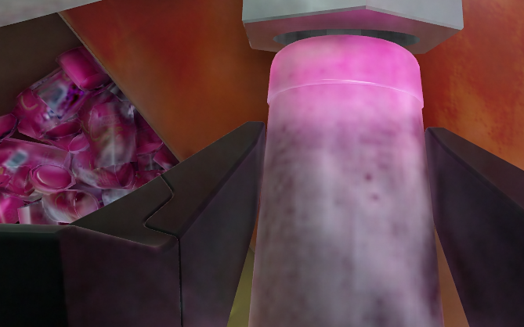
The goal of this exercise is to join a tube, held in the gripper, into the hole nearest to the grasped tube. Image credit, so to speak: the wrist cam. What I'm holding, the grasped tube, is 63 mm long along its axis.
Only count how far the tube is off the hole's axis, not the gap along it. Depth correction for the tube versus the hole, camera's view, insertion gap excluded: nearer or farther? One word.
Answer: farther
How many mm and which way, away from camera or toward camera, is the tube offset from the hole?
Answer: 7 mm toward the camera.
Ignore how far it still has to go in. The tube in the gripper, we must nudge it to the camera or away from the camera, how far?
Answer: Away from the camera, 7 mm.
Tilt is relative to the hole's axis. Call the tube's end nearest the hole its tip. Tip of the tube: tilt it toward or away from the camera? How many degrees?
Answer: Toward, 21°
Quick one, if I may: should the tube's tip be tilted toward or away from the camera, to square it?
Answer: Toward
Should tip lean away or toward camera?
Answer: toward
